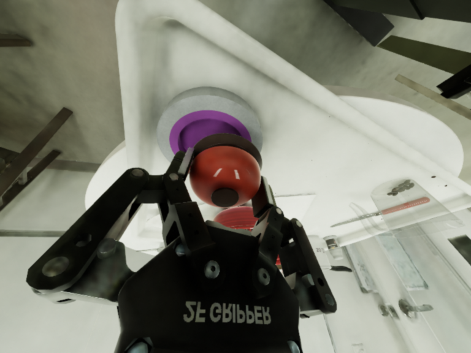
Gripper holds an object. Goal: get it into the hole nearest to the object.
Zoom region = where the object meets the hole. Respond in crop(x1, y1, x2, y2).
crop(130, 80, 290, 240)
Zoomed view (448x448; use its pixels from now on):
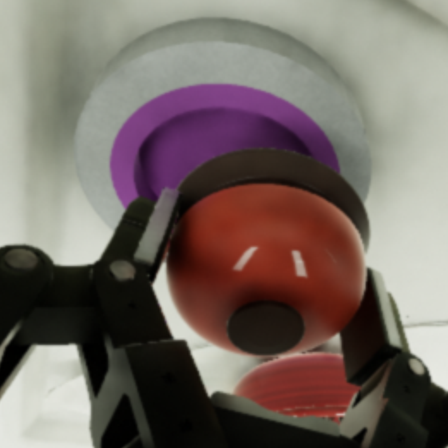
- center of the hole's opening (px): [229, 190]
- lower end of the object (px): [269, 235]
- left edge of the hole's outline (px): [134, 186]
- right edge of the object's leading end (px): [366, 243]
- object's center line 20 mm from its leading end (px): [266, 274]
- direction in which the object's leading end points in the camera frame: [0.00, -0.70, 0.72]
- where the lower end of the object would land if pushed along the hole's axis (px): [267, 184]
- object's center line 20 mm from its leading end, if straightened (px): [269, 279]
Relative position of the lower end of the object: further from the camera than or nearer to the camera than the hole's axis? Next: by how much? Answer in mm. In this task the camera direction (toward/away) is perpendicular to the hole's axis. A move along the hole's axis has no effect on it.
3.9 mm nearer
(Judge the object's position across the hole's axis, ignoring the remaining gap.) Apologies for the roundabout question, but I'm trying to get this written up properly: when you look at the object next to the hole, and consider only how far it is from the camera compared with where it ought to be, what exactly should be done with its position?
Move it farther from the camera
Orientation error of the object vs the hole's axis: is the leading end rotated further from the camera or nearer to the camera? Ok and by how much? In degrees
6.8 deg further
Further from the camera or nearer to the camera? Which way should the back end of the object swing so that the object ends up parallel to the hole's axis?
further
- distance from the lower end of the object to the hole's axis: 16.0 mm
